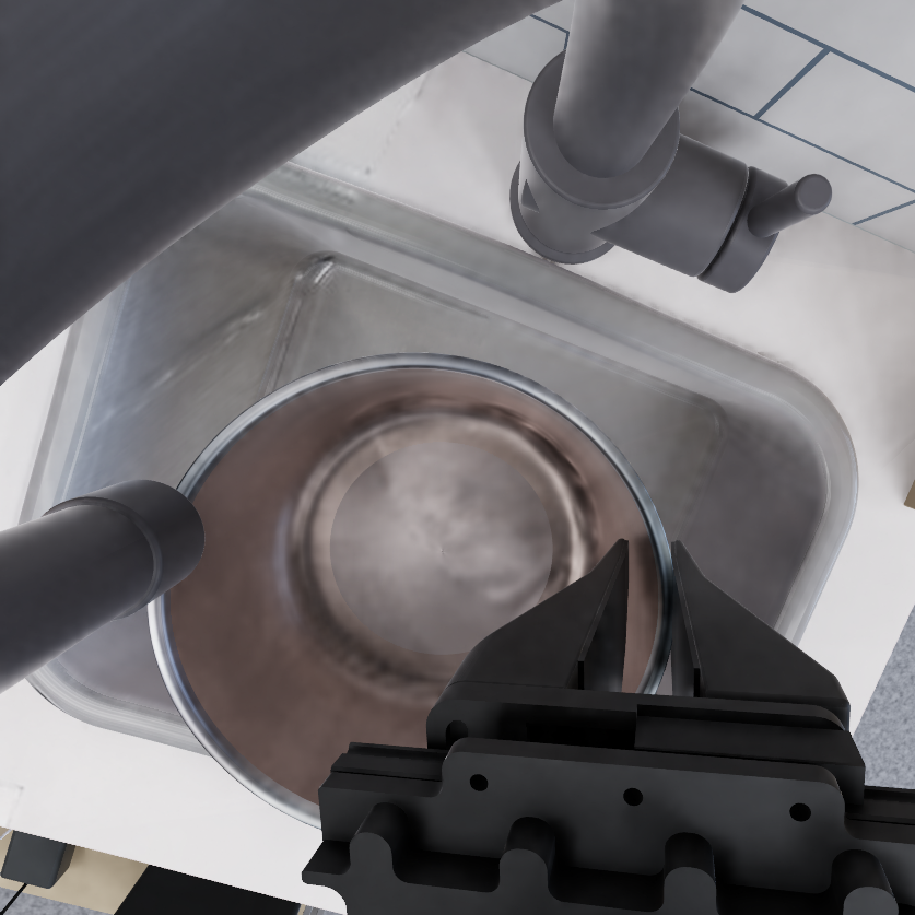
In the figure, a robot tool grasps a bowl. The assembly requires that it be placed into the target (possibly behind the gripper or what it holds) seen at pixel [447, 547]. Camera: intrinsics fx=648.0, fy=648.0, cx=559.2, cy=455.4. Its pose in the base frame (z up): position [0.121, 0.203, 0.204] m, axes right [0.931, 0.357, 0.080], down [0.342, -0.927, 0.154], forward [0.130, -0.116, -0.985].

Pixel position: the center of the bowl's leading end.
(443, 550)
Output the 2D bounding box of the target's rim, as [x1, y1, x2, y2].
[7, 144, 866, 864]
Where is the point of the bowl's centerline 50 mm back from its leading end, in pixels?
(419, 615)
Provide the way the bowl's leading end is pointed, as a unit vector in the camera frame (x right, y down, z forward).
[-0.07, -0.16, 0.98]
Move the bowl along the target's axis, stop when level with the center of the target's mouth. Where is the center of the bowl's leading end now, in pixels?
(444, 547)
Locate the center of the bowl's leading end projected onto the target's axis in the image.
(446, 550)
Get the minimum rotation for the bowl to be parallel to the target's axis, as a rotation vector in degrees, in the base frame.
[-1, 1, 0]
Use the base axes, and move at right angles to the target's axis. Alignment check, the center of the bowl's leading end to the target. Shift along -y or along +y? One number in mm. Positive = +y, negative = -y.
0.3
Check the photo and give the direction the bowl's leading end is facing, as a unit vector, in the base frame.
[0.01, 0.01, -1.00]
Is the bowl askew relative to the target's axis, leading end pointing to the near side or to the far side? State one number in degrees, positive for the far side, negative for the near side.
-0.5
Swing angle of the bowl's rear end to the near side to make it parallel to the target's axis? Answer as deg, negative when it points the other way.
0.5
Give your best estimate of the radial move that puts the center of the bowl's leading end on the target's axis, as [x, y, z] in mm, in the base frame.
[1.0, 0.3, 0.0]
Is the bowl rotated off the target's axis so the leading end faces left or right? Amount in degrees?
Right, 0.7°
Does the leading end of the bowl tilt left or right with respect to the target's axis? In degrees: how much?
Right, 0.7°
